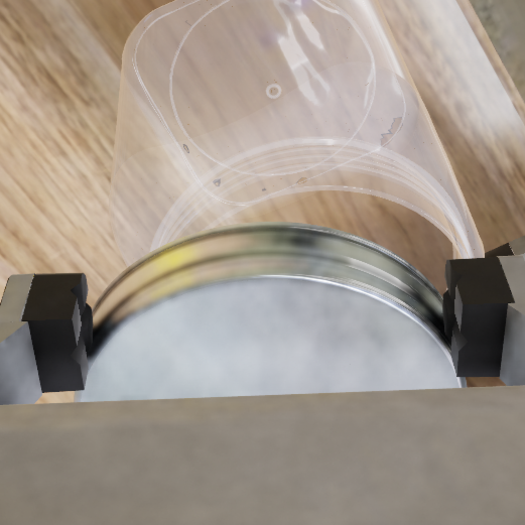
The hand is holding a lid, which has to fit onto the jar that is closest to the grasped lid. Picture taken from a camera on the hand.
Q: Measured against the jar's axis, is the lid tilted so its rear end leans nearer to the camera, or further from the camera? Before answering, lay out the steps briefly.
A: If it were straight, the lid would be seen about 41° from end-on
It's seen about 46° from end-on
Its rear end leans 46 - 41 = 5° further from the camera, so its leading end points nearer to the camera
Answer: Further

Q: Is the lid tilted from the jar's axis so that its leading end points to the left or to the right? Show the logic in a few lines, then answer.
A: Leading end at (269, 368)
10 mm back along its center line: (270, 403)
If it were straight, that would be at (272, 399)
The difference has a component of 3.2 px to the left
At about 4.69 px/mm, that's 3.2 / 4.69 = 0.7 mm
Its rear end leans asin(0.7 / 10) = 4° that way, so its leading end points to the right
Answer: Right
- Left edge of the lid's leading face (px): (83, 386)
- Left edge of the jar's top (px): (154, 349)
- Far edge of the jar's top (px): (333, 444)
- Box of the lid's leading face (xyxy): [79, 219, 459, 488]
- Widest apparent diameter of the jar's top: 331 px
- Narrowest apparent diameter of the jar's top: 258 px
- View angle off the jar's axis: 39°
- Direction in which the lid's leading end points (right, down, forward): [0.00, -0.60, 0.80]
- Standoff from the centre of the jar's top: 13.3 mm
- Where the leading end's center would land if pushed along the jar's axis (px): (264, 330)
